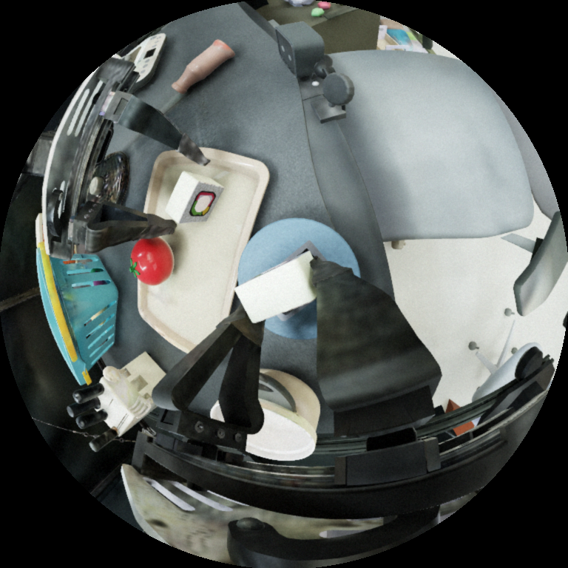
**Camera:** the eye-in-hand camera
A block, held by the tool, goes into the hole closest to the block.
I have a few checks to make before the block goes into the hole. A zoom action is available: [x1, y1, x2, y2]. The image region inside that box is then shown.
[230, 220, 390, 380]
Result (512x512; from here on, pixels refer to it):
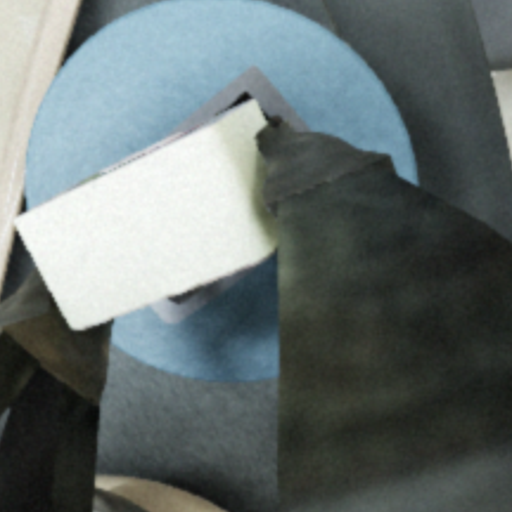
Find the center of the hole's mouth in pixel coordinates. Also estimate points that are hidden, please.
(208, 204)
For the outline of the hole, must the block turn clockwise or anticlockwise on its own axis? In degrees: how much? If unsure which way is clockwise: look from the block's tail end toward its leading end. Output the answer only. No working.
anticlockwise, 14.6°
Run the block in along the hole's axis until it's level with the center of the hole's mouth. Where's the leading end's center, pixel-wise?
(203, 176)
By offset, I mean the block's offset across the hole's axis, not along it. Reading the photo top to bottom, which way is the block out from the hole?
Toward the top
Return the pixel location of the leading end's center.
(196, 183)
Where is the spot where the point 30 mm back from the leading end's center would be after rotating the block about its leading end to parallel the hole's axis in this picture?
(151, 230)
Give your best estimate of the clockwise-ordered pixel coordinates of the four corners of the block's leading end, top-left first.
(98, 171), (254, 96), (302, 197), (144, 261)
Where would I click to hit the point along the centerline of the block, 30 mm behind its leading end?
(142, 230)
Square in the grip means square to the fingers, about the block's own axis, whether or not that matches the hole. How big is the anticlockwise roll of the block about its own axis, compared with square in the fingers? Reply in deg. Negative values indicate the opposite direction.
-0.9
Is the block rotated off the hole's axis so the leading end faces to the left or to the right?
right
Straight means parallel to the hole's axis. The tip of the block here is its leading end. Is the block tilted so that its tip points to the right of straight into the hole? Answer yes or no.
yes
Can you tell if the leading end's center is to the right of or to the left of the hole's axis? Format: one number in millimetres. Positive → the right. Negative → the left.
-1.3
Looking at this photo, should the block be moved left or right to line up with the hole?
It should be moved right.
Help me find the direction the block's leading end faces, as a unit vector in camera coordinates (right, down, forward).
[0.30, -0.27, 0.91]
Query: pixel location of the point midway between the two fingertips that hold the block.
(182, 202)
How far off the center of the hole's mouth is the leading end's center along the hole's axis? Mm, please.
6.4 mm
